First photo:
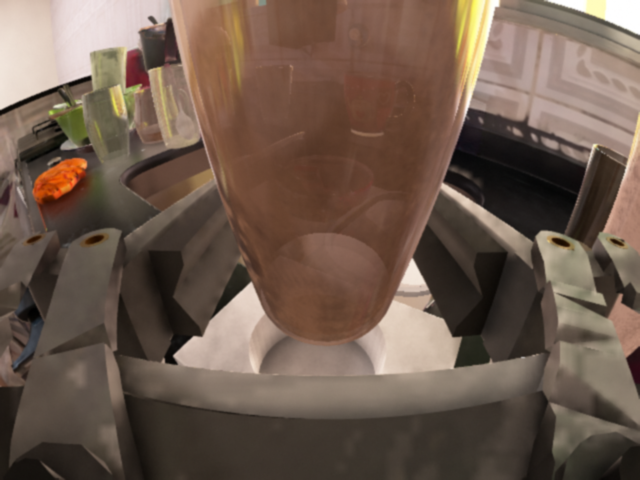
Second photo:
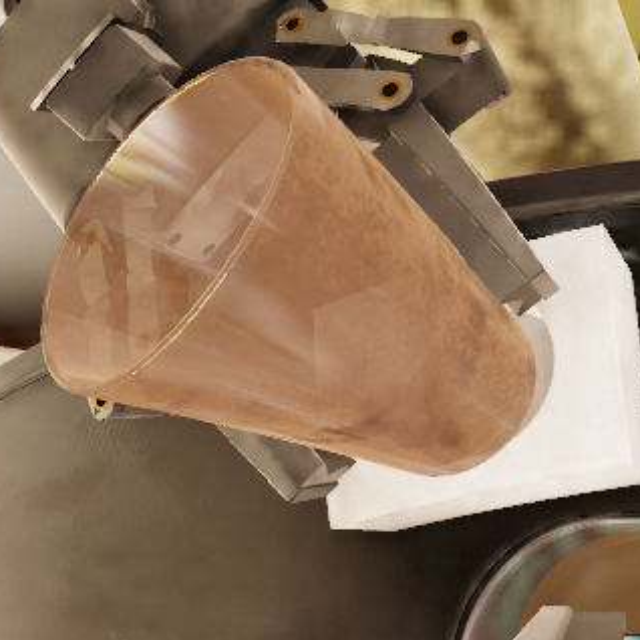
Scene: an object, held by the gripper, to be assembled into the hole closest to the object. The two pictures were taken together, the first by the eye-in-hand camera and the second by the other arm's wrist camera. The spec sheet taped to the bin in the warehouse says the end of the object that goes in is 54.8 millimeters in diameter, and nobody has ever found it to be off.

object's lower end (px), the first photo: [325, 288]
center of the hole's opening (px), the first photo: [317, 343]
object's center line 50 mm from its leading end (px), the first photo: [328, 181]
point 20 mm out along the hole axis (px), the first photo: [318, 313]
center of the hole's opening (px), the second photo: [466, 370]
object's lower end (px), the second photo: [455, 392]
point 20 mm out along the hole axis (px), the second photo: [438, 355]
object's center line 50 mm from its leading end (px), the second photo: [350, 326]
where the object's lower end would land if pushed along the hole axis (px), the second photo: [482, 404]
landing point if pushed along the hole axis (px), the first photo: [324, 320]
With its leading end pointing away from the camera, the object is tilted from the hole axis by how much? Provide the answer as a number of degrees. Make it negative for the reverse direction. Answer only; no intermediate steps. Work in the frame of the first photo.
9
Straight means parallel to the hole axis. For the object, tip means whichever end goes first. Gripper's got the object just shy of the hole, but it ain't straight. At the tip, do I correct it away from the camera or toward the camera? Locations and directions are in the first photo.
Toward
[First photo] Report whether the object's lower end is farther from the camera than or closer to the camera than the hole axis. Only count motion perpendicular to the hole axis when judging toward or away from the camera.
farther
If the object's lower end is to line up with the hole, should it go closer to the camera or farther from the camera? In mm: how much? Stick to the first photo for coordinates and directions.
closer, 12.9 mm
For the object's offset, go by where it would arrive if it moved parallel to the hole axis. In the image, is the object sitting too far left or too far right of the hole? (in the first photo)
Right
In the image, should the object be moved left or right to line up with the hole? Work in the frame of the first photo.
Left
